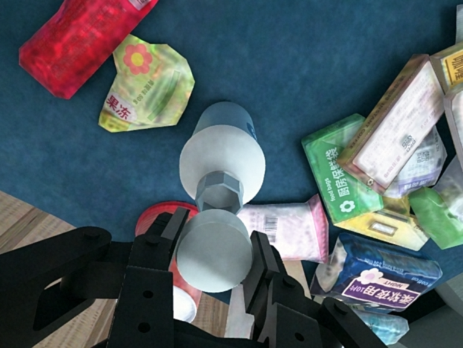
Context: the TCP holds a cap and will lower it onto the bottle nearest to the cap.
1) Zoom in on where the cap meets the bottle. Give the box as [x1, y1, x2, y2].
[130, 160, 280, 310]
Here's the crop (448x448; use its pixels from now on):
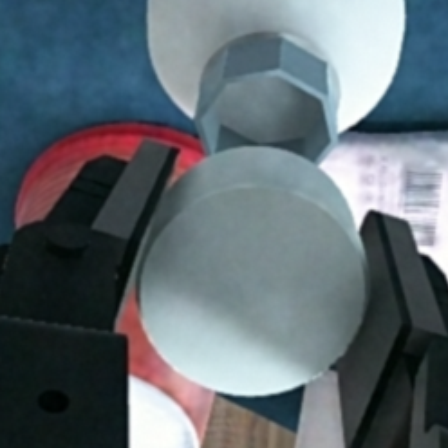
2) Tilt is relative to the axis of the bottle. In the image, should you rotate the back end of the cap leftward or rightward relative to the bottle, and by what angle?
Leftward, 2°
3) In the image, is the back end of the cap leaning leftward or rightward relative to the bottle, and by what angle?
Rightward, 2°
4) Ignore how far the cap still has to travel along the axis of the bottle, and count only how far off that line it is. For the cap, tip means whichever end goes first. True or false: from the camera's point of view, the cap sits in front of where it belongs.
False
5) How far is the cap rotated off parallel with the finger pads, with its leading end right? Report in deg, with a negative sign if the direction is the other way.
-1
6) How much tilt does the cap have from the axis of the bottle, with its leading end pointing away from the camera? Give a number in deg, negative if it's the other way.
19
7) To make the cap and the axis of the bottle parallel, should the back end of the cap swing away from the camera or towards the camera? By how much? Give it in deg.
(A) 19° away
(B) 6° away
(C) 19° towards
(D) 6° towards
A
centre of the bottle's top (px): (266, 131)
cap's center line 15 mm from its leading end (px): (253, 287)
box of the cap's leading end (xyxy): [150, 146, 356, 339]
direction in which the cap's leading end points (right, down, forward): [-0.05, -0.16, 0.98]
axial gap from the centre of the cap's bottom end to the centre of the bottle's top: 30.2 mm
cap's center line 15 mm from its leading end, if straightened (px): (248, 313)
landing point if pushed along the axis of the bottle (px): (264, 142)
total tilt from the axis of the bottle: 19°
